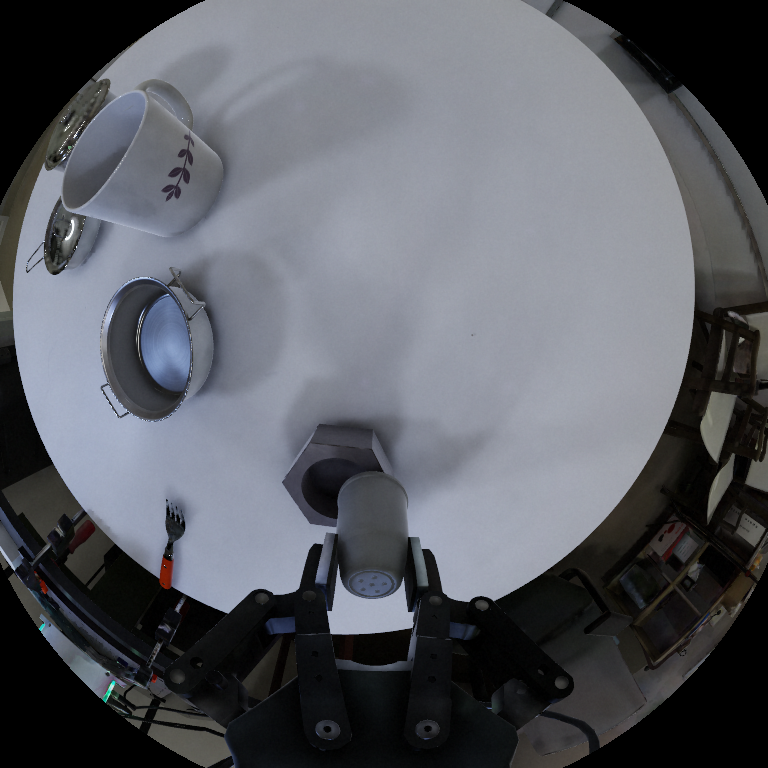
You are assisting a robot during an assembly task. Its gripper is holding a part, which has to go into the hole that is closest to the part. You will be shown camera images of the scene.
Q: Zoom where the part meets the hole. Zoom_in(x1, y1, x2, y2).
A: zoom_in(220, 410, 450, 640)
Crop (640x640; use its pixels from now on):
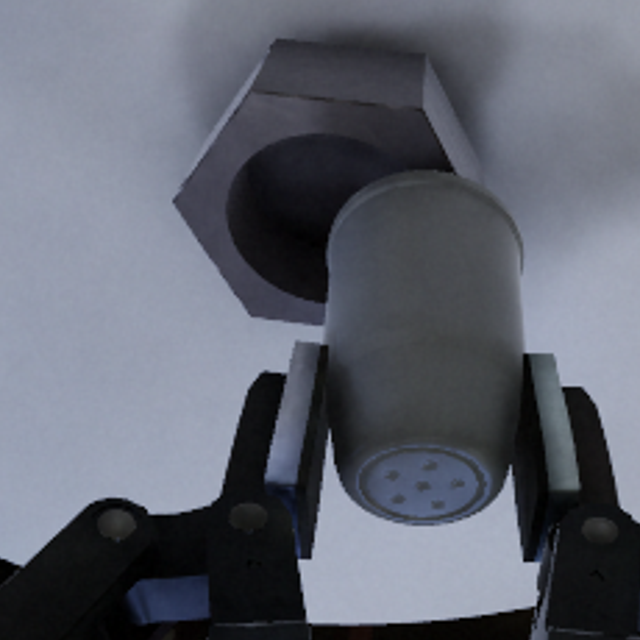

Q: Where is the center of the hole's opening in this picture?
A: (328, 225)

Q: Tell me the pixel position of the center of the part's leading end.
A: (425, 250)

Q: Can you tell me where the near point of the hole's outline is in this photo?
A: (336, 134)

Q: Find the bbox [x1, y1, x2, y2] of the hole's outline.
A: [226, 133, 433, 304]

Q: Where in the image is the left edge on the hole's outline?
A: (226, 208)

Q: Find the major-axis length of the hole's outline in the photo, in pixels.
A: 209

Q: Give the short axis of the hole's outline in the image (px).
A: 167

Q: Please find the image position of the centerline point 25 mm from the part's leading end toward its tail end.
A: (424, 316)

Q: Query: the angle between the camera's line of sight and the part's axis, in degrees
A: 34

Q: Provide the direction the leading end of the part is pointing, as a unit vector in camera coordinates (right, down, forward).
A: [-0.02, -0.20, 0.98]

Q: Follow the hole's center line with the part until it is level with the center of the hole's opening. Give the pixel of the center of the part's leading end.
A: (425, 240)

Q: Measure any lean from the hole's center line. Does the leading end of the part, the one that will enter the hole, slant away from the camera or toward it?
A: away

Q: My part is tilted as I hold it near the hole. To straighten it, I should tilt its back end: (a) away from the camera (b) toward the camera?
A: a

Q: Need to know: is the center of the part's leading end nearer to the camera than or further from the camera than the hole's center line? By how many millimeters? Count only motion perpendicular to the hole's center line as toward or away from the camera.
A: 1 mm further
